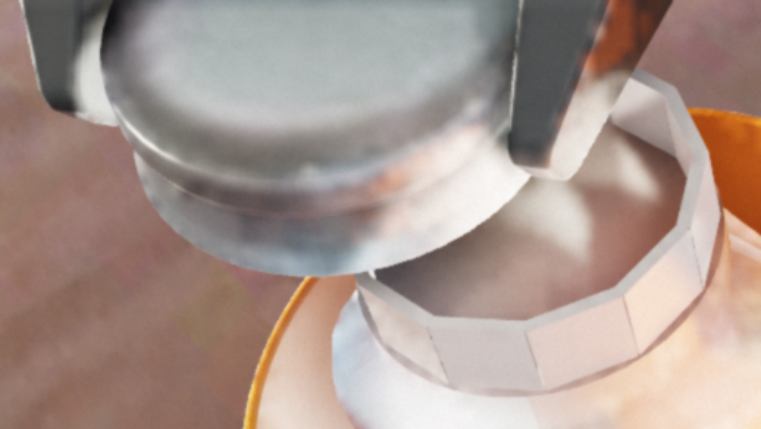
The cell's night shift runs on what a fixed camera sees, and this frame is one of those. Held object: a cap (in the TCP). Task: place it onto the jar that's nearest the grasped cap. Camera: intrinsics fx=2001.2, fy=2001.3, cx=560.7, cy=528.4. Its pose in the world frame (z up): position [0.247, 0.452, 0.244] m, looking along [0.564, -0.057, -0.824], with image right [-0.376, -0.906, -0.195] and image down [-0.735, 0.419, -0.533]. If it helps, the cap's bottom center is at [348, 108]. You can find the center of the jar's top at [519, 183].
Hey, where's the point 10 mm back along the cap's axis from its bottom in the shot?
[325, 32]
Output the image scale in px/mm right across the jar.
10.6
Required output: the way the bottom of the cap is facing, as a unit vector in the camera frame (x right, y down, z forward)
[0.13, 0.53, 0.84]
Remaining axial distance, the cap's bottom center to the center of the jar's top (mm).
4 mm
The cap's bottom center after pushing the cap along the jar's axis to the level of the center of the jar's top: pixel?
[360, 139]
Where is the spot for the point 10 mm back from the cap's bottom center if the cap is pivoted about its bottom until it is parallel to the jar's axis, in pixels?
[318, 32]
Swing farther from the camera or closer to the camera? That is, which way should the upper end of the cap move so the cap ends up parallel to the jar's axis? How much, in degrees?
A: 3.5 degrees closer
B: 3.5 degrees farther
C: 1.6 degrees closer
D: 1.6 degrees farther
D
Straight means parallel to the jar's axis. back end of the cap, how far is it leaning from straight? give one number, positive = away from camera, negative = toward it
-1.6°
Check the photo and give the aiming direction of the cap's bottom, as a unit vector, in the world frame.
[0.03, 0.06, -1.00]
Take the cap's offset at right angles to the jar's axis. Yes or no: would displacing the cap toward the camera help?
Yes
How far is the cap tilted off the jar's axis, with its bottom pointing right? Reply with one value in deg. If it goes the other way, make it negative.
-3.6
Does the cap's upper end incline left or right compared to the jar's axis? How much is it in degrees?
right, 3.6 degrees
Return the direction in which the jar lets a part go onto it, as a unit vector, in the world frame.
[0.00, 0.00, -1.00]
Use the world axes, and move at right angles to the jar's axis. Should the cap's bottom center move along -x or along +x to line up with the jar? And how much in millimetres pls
-x, 14 mm
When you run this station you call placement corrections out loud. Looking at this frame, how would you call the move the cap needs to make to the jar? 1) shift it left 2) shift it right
2
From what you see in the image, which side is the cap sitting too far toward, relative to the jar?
The left
